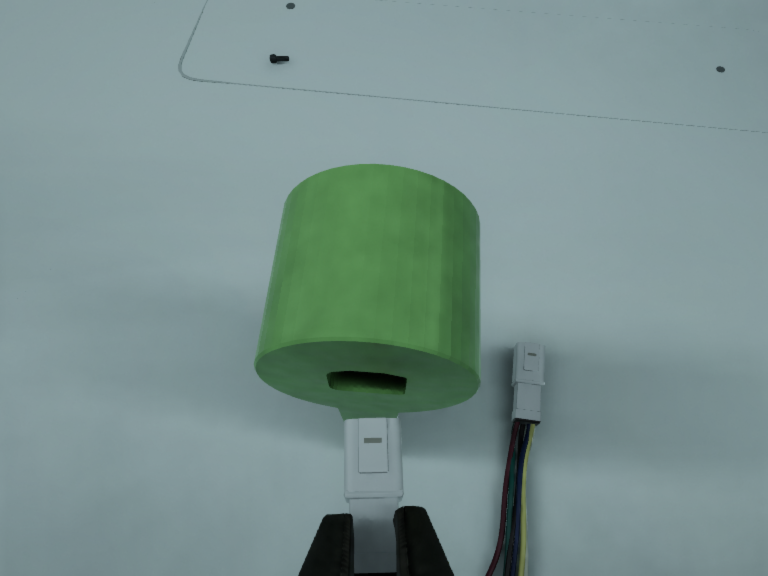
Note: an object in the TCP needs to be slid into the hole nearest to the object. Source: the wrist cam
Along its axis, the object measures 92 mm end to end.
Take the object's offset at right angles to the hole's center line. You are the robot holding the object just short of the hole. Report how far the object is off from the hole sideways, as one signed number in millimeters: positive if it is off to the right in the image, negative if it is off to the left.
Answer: +2 mm
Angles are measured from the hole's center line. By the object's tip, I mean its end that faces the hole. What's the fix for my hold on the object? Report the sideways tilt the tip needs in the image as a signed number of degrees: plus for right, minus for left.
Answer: 3.4°
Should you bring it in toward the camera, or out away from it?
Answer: Out away from it
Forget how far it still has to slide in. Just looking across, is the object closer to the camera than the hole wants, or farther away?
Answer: closer
